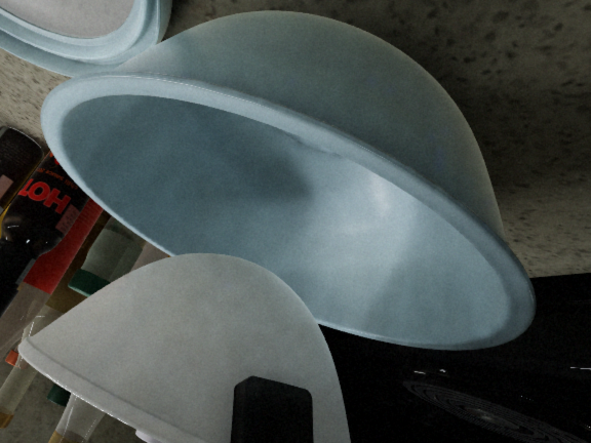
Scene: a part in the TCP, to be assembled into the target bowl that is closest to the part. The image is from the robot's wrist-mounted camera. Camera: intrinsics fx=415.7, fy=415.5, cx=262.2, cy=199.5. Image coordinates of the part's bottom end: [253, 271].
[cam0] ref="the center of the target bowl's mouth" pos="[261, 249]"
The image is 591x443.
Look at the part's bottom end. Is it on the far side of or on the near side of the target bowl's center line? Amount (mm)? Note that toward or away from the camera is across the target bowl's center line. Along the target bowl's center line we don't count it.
Far side, 15 mm
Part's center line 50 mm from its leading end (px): [200, 389]
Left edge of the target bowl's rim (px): [72, 164]
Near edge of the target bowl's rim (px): [309, 140]
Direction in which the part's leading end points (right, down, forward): [0.39, -0.83, 0.40]
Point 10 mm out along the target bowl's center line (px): [251, 272]
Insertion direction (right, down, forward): [0.39, -0.83, 0.40]
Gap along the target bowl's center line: 6 mm
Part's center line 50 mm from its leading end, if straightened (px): [200, 389]
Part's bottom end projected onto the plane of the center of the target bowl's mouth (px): [258, 259]
